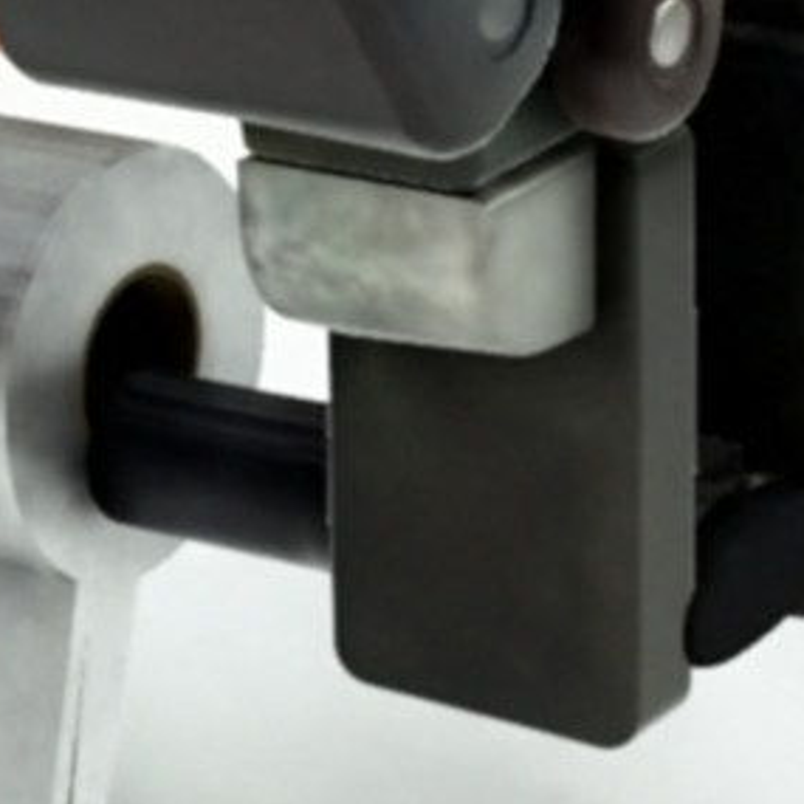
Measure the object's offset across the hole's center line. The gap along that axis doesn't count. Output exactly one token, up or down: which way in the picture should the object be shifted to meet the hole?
up
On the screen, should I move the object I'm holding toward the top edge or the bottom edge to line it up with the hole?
top
